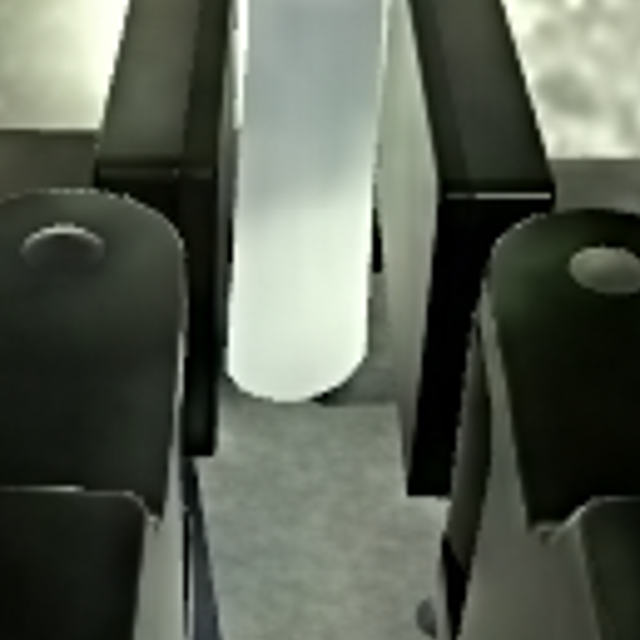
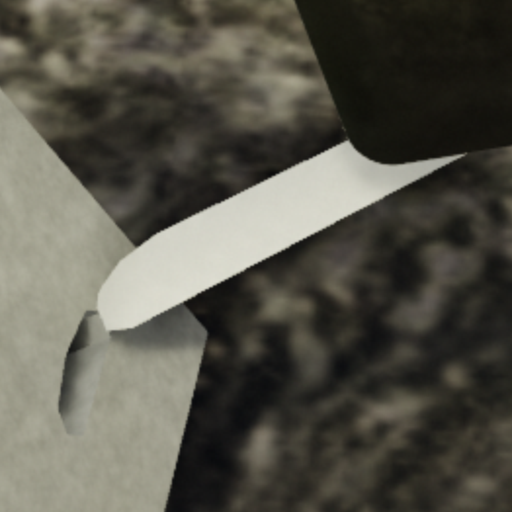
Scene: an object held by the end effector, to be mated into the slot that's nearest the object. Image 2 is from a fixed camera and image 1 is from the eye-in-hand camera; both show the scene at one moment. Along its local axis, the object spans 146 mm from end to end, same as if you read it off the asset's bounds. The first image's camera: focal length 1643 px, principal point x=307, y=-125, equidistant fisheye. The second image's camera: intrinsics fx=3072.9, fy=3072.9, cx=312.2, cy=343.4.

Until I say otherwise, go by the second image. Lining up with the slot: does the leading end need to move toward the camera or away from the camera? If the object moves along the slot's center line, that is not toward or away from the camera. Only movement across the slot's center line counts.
toward

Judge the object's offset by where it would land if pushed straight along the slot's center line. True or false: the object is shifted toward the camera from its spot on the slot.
False

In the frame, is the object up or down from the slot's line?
It's up from the line in the frame.

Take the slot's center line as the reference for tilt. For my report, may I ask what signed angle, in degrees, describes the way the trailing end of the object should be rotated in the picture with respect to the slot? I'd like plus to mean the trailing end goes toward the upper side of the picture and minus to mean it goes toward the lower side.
-5°

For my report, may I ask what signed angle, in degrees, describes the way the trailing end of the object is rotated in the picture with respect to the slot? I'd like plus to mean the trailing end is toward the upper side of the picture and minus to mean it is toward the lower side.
+5°
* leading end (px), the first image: x=296, y=394
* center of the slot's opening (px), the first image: x=385, y=385
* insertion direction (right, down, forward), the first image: [-0.03, 0.83, 0.56]
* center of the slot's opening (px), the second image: x=82, y=369
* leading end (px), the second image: x=102, y=301
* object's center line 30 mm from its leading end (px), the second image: x=355, y=168
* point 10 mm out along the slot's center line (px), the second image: x=169, y=334
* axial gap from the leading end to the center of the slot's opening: 0.4 mm
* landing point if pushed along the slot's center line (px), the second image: x=99, y=302
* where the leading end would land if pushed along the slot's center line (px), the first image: x=296, y=396
